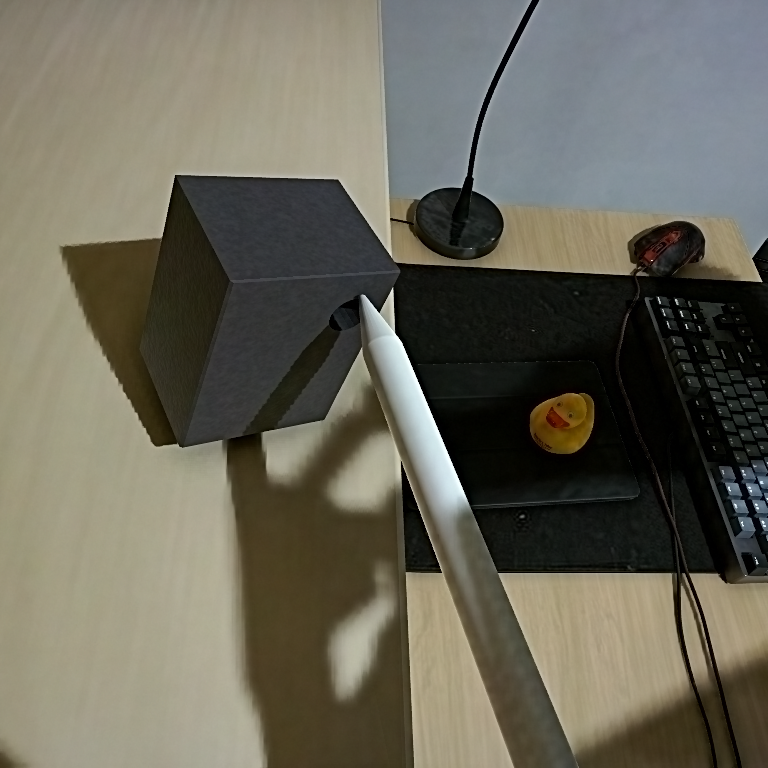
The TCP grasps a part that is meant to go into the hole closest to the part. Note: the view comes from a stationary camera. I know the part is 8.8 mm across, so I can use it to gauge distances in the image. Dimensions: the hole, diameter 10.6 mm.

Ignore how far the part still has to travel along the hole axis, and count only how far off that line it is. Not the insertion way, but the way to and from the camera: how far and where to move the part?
5.5 mm farther from the camera

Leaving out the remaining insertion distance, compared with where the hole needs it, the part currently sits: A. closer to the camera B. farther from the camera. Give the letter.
A

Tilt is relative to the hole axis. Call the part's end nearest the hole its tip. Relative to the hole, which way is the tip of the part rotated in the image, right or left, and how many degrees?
Right, 8 degrees

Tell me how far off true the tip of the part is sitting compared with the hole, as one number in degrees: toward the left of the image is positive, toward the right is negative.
-8°

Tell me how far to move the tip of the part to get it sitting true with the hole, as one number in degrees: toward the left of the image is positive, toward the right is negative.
8°

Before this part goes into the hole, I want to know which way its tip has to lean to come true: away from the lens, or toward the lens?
Toward the lens

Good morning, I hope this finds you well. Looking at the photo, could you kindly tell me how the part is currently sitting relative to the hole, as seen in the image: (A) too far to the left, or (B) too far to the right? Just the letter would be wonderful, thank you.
B
